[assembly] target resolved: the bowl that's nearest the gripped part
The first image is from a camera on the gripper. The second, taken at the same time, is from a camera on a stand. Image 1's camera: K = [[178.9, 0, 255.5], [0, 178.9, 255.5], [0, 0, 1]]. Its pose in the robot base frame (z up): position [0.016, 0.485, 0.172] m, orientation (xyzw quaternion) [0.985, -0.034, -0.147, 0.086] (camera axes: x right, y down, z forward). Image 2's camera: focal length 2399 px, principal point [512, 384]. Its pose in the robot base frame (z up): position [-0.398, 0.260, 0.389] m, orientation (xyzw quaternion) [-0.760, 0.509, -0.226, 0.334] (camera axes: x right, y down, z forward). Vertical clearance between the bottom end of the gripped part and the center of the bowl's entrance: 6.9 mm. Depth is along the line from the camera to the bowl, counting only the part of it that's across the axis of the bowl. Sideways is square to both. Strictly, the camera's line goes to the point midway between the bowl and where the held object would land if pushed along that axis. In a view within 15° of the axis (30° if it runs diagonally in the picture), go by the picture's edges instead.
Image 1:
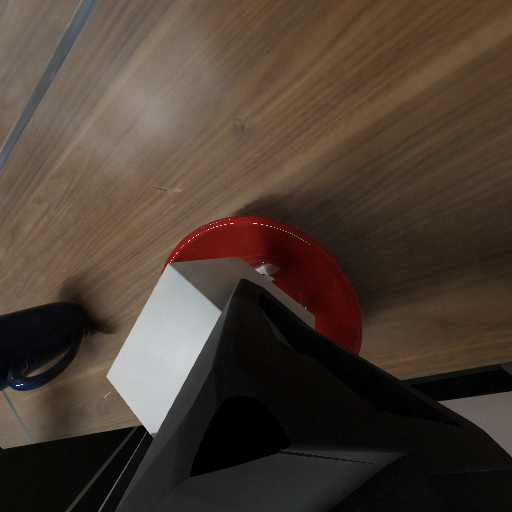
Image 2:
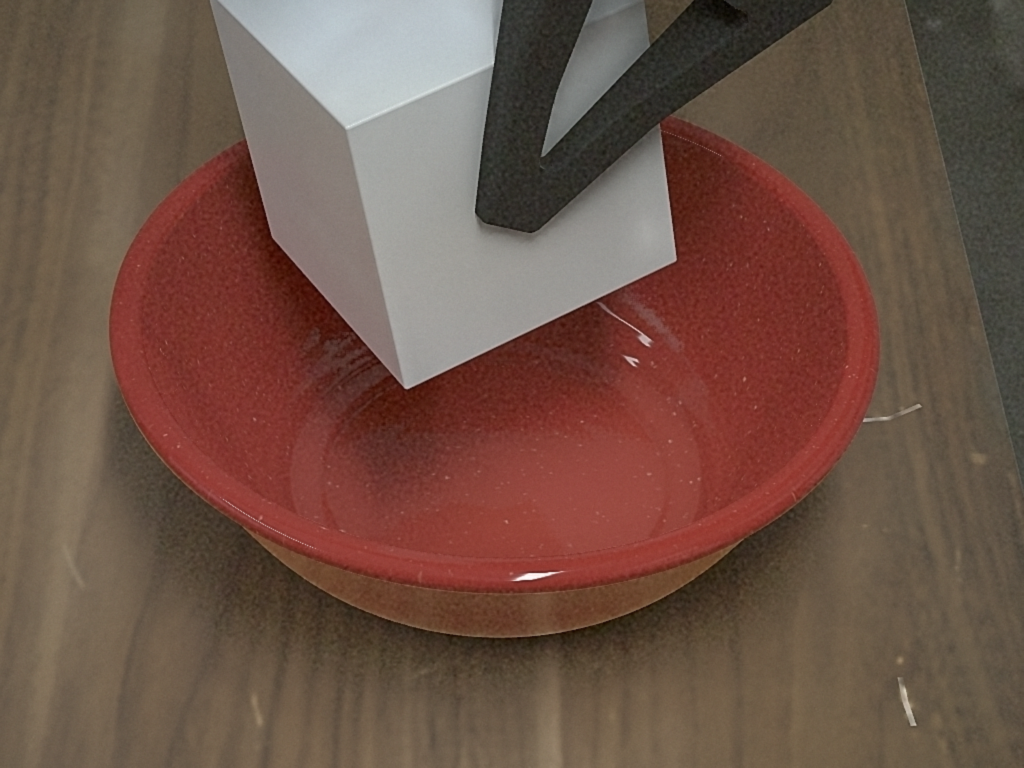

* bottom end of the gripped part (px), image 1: [248, 319]
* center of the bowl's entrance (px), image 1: [244, 325]
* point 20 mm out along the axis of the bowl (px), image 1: [234, 341]
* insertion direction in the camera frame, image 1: [0.28, -0.18, 0.94]
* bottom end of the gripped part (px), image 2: [469, 249]
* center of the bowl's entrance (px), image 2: [496, 303]
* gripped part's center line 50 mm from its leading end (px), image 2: [431, 56]
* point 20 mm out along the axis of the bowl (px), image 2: [496, 231]
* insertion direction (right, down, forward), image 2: [0.00, 0.74, 0.68]
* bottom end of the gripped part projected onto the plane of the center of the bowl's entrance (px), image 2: [469, 274]
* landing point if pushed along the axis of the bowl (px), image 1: [251, 314]
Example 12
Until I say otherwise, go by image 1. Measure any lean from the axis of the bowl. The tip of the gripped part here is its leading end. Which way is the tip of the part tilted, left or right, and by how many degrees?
Right, 6 degrees
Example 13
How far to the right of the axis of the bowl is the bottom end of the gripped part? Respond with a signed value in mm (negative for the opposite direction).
0.4
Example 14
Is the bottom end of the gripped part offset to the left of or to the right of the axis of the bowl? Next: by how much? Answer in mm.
right, 0.4 mm
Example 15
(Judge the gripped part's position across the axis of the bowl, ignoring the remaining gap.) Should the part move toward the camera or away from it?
away
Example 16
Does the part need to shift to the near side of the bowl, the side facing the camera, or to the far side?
far
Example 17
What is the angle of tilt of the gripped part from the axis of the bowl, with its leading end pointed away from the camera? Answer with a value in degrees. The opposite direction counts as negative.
6
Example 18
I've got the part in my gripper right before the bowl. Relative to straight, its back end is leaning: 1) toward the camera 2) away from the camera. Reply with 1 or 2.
1
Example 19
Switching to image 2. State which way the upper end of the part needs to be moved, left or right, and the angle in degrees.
Right, 8 degrees
